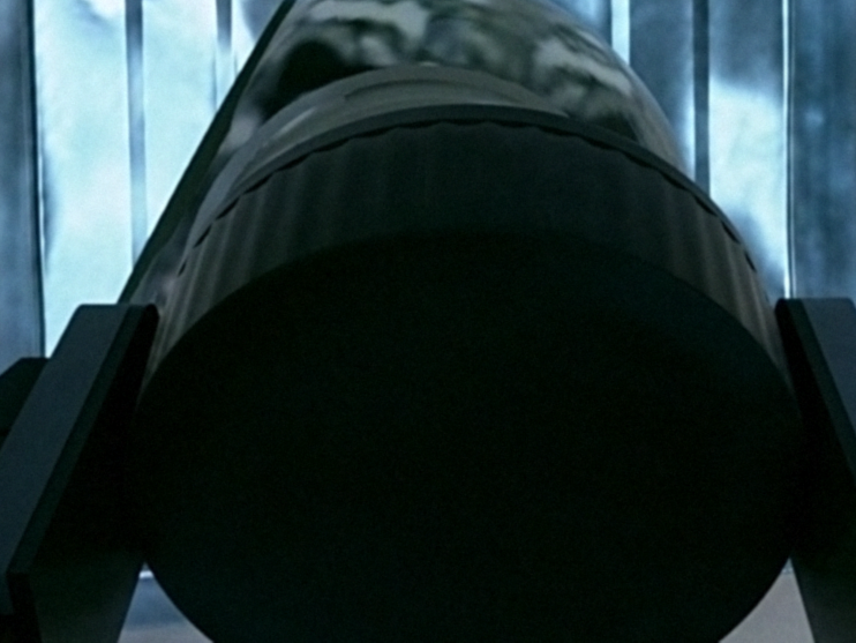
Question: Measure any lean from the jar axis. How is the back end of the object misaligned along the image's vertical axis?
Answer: Tilted down
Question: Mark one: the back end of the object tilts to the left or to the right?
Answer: left
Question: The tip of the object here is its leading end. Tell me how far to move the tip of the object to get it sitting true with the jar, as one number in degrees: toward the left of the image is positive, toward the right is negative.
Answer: 6°
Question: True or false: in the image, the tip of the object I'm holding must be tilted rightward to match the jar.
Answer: False
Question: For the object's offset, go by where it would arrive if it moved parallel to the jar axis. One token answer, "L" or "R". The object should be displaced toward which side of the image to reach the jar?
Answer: L
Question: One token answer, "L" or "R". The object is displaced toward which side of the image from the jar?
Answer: R
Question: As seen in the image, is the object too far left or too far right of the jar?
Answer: Too far right
